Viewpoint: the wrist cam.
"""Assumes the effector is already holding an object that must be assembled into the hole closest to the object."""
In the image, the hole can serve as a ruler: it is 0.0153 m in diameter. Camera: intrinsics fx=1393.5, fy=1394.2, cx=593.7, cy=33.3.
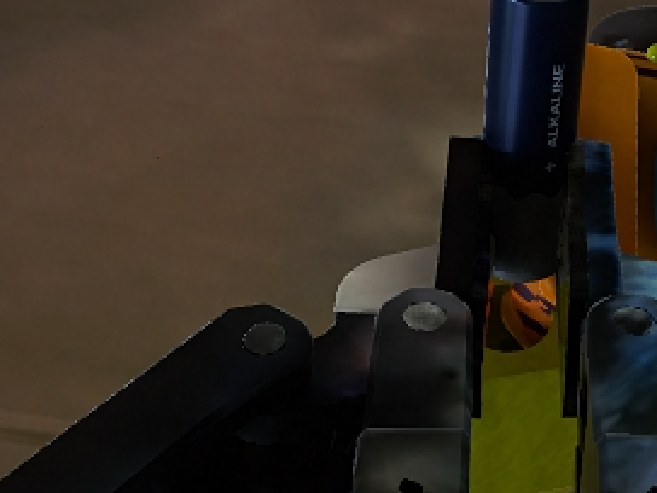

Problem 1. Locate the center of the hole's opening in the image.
(508, 317)

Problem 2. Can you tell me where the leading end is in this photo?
(519, 260)

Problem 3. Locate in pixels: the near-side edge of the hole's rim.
(506, 352)

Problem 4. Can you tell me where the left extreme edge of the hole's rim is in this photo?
(464, 315)

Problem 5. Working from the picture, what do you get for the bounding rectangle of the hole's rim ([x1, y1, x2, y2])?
[464, 284, 551, 352]

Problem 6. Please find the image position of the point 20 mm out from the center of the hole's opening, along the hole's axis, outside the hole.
(511, 237)

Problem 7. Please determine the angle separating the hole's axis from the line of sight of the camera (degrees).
40.4°

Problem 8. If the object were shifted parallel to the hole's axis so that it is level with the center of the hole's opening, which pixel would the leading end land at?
(514, 365)

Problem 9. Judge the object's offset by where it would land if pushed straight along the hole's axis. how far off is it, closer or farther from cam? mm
closer, 10 mm

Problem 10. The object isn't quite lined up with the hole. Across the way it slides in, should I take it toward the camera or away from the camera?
away

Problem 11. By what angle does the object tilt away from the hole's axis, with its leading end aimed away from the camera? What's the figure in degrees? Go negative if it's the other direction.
-8.0

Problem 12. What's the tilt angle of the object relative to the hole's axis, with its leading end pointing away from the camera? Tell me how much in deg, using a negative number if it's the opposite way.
-8.0
